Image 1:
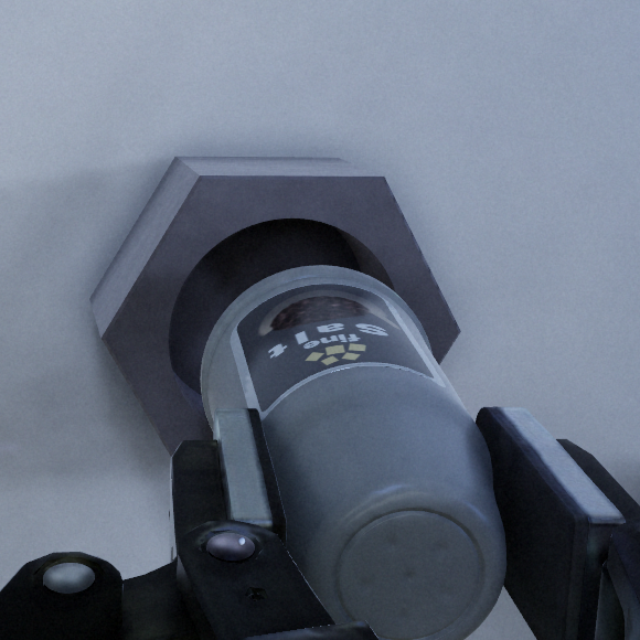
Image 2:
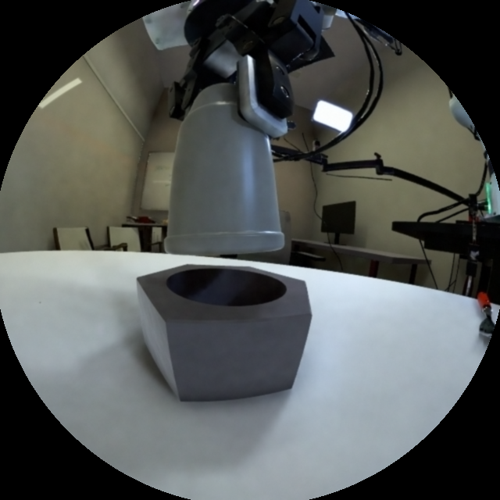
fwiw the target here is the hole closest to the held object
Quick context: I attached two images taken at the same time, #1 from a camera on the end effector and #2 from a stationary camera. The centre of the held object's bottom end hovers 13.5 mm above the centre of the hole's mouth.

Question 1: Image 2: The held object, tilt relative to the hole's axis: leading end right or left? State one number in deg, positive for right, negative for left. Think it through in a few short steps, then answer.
Leading end at [224, 250]
50 mm back along its center line: [223, 133]
If it were straight, that would be at [236, 130]
The difference has a component of 13.1 px left
At about 2.36 px/mm, that's 13.1 / 2.36 = 5.6 mm
Its rear end leans asin(5.6 / 50) = 6° that way, so its leading end points right
=> 6

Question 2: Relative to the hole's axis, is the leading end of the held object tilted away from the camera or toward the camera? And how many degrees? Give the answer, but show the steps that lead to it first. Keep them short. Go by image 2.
If it were straight, the held object would be seen about 84° from end-on
It's seen about 87° from end-on
Its rear end leans 87 - 84 = 3° away from the camera, so its leading end points toward the camera
=> toward, 3 deg

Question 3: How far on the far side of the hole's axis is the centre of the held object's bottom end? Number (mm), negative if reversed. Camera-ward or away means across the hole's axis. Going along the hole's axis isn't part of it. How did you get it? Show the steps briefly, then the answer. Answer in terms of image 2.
Image 2: leading end at [224, 250], hole at [226, 281]
Image 1: leading end at [314, 373], hole at [286, 335]
Let g be the gap along the axis, d the offset away from image 2's camera, and s the offset to the right in image 2
s ≈ -1.5 mm
In image 2 it looks 11.9 mm out along the axis: 0.96 g + 0.28 d = 11.9
In image 1 it looks 9.0 mm out along the axis: 0.38 g - 0.91 d - 0.15 s = 9.0
Solving: g = 13.6 mm, d = -4.0 mm
=> -4.0
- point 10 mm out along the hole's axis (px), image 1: [299, 350]
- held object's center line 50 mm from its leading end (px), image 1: [371, 498]
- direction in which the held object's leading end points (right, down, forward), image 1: [-0.04, -0.23, 0.97]
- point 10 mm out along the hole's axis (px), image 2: [228, 257]
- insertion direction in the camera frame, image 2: [-0.08, 0.99, 0.10]
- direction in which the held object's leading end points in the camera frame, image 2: [0.03, 1.00, 0.06]
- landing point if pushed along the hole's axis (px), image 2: [222, 284]
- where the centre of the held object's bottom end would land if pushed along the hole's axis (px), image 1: [295, 352]

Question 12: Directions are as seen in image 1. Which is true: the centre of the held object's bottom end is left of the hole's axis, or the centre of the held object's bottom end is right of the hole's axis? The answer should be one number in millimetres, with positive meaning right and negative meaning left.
2.1
